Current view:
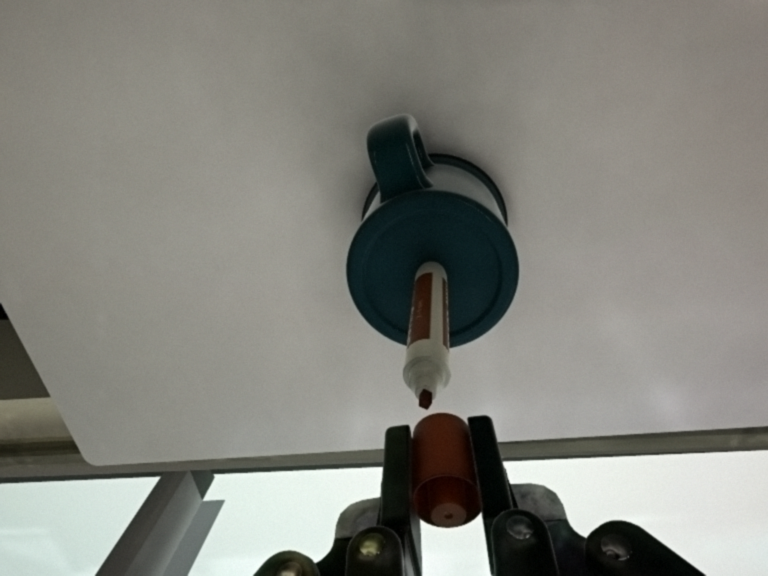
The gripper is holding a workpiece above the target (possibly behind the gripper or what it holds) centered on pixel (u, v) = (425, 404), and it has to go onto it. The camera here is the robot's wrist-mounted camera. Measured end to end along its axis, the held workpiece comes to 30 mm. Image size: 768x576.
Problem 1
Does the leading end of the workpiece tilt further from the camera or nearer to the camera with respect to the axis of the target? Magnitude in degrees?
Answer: further, 1.3°
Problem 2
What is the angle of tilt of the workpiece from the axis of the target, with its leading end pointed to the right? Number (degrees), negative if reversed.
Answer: -3.1
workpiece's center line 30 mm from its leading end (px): [448, 514]
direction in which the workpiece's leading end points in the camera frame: [0.05, -0.40, 0.92]
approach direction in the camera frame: [0.10, -0.42, 0.90]
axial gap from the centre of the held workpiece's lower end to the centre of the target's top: 15.9 mm
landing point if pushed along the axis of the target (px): [441, 403]
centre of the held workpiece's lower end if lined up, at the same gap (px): [423, 437]
